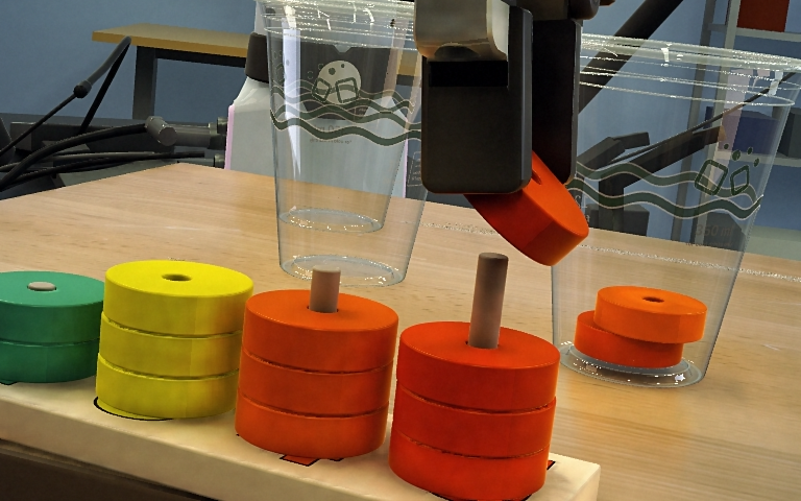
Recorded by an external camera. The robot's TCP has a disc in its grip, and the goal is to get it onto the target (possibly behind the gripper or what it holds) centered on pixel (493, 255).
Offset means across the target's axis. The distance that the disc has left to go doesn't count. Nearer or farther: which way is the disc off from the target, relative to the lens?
Nearer
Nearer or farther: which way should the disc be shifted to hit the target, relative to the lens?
Farther
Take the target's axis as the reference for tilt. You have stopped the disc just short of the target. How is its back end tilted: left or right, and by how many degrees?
Right, 39°
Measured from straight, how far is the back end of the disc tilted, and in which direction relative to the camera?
8°, toward the camera
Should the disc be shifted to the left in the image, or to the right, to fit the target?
It should be shifted to the right.
